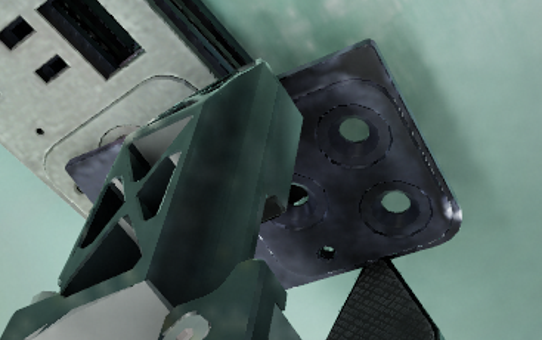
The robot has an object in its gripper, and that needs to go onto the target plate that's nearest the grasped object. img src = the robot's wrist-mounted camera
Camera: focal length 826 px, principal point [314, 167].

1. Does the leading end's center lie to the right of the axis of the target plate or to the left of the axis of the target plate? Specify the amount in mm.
23.2 mm right
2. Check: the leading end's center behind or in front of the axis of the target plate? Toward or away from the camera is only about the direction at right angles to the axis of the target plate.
In front
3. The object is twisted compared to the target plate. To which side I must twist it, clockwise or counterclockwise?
Counterclockwise
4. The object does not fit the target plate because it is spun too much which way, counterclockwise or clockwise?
clockwise
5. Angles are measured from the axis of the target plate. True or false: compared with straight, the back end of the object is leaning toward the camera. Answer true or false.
false
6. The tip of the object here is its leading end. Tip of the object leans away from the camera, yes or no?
No
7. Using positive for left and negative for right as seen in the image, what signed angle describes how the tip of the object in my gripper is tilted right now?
-4°
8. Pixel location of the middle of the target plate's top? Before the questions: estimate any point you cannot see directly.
[160, 183]
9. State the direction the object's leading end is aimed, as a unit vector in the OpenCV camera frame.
[0.13, -0.59, 0.80]
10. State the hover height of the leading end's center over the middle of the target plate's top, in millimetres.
4.3
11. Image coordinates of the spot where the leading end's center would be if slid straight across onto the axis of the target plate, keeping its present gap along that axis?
[156, 195]
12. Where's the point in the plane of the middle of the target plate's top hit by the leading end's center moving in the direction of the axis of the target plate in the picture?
[269, 183]
